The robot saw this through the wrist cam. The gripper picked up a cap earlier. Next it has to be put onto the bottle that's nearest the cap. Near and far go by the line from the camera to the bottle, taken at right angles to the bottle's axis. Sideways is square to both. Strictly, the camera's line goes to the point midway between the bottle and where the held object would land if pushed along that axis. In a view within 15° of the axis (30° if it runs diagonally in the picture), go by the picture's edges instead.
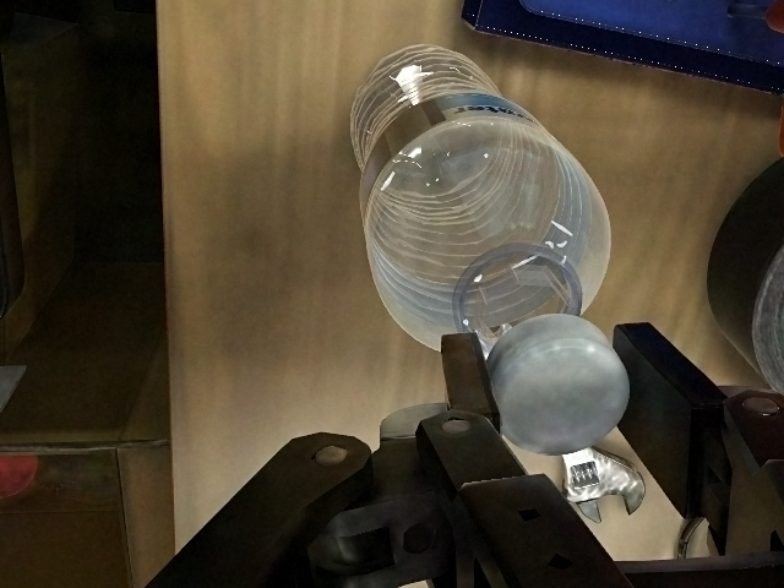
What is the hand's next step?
Move the cap 3 mm toward the camera. Then guide it straight on.
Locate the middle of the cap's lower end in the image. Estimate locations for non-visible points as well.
[548, 372]
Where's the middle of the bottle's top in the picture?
[527, 322]
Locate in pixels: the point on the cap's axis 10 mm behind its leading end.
[560, 401]
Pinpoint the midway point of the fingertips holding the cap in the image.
[545, 371]
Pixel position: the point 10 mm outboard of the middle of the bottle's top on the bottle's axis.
[538, 345]
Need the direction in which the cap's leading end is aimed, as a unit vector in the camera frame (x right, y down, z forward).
[-0.05, -0.48, 0.88]
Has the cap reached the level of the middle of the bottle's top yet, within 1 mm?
No
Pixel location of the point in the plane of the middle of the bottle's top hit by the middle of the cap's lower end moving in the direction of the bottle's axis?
[530, 333]
